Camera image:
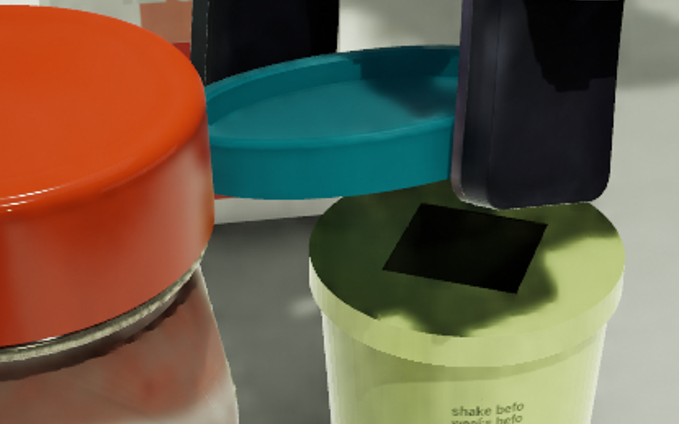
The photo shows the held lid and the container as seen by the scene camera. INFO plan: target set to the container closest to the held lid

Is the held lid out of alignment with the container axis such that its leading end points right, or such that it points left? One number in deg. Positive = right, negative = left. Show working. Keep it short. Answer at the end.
Leading end at (361, 141)
10 mm back along its center line: (351, 69)
If it were straight, that would be at (361, 74)
The difference has a component of 10.2 px left
At about 7.52 px/mm, that's 10.2 / 7.52 = 1.4 mm
Its upper end leans asin(1.4 / 10) = 8° that way, so its leading end points right
So: 8
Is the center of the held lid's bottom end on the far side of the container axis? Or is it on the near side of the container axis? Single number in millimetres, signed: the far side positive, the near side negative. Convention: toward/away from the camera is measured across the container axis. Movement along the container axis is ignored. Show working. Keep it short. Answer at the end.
Leading end at (361, 141), container at (466, 246)
Gap along the axis ≈ 19.9 mm
Pushed straight on, it lands at (361, 264)
Its miss has a component of 20.6 px to the near side
Scale that way ≈ 3.75 px/mm
Offset = 20.6 / 3.75 = 5.5 mm
So: -5.5
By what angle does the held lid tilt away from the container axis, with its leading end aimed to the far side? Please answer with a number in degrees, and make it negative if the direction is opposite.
-13
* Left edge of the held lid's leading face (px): (176, 161)
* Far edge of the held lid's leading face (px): (372, 96)
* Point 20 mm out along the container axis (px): (471, 123)
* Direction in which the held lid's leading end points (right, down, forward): [0.12, 0.94, 0.33]
